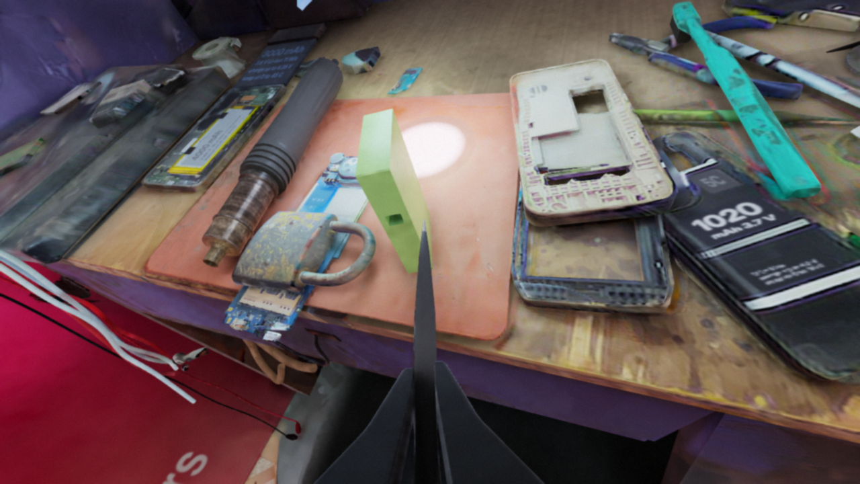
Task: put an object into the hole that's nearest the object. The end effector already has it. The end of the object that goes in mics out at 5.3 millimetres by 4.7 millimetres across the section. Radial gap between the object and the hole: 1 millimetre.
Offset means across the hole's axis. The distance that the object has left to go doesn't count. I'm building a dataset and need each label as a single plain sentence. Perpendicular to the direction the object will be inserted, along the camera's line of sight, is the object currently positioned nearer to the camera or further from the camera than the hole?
It is positioned nearer to the camera.
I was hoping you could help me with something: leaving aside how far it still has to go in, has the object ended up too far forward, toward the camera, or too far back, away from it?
forward
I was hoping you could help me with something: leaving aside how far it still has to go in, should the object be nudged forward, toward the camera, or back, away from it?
back
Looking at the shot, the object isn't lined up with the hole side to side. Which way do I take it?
Left
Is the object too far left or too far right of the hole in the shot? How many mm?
Right, 12.7 mm
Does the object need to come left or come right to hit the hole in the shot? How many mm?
Left, 12.7 mm
